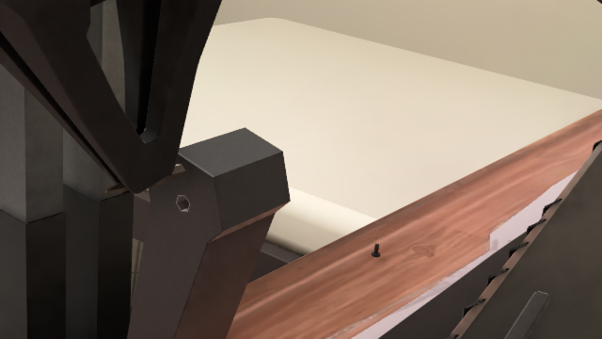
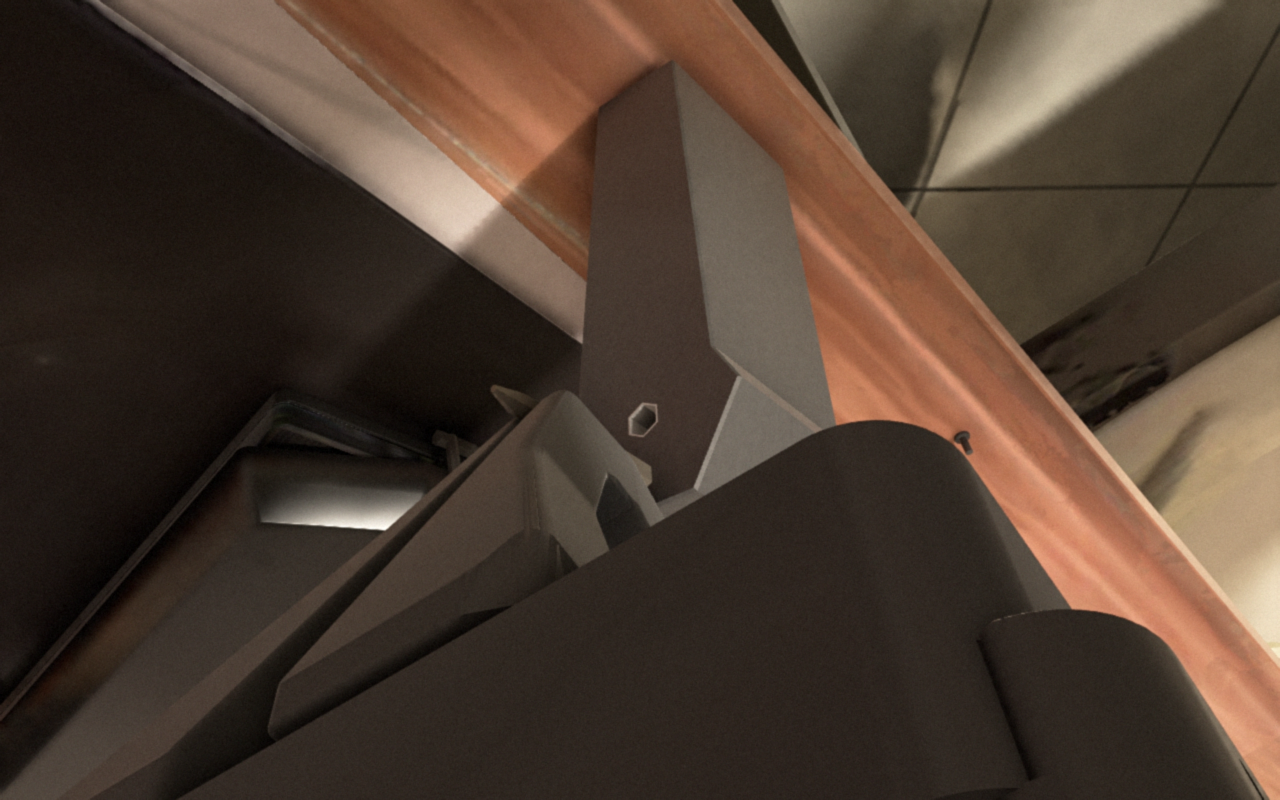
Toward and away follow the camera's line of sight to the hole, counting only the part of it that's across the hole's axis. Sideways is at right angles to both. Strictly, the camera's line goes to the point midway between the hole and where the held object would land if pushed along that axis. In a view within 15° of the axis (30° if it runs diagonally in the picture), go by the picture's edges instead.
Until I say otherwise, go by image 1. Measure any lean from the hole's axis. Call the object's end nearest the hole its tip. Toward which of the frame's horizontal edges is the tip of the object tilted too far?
Toward the bottom edge
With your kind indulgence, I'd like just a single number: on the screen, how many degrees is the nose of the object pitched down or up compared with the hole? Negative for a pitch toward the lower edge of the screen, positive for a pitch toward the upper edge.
-3°
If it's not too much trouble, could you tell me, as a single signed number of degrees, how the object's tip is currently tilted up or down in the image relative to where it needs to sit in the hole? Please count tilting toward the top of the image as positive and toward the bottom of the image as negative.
-3°
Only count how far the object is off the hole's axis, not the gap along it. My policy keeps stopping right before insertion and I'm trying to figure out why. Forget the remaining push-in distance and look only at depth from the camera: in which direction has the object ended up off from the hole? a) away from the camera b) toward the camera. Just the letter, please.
b
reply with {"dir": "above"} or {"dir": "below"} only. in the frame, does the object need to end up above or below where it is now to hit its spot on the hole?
{"dir": "below"}
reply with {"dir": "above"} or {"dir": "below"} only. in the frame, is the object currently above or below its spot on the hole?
{"dir": "above"}
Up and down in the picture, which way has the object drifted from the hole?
Up
